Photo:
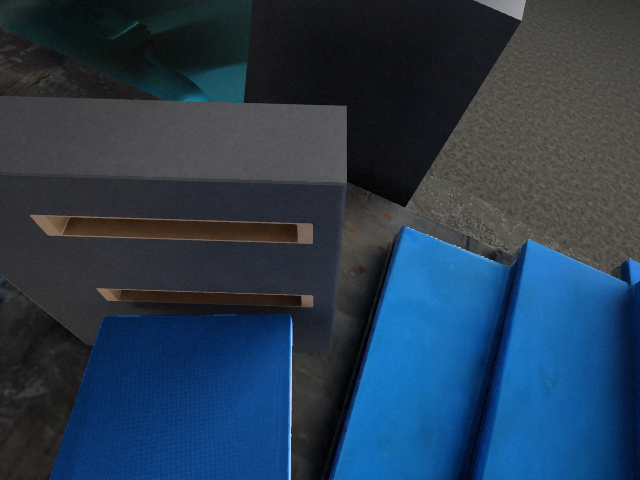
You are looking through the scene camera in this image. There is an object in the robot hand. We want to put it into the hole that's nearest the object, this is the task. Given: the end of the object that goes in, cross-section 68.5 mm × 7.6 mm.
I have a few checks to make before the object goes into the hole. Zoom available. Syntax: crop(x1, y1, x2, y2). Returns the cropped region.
crop(70, 170, 380, 480)
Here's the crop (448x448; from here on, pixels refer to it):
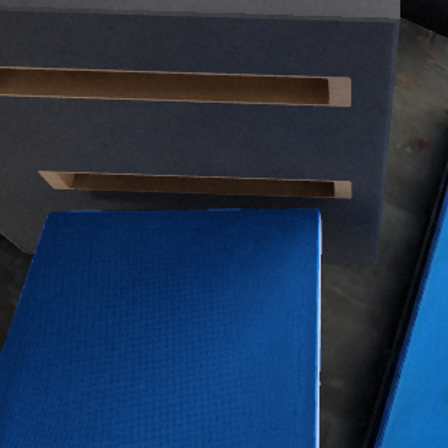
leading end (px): [189, 212]
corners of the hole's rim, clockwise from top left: [55, 172], [334, 181], [335, 197], [69, 188]
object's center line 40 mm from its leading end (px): [159, 382]
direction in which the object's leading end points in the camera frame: [0.01, -0.83, 0.55]
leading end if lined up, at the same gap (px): [193, 207]
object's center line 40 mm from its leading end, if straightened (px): [155, 382]
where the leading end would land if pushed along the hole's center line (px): [193, 190]
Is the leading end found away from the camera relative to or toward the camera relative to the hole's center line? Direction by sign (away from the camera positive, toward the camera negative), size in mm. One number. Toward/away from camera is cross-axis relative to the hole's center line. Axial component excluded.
3.5
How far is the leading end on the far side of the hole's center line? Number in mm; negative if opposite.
3.5
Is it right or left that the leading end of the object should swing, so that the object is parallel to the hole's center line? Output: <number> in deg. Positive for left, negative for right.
-1
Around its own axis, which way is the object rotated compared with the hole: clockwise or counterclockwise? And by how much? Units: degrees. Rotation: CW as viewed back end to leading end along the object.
counterclockwise, 1 degree
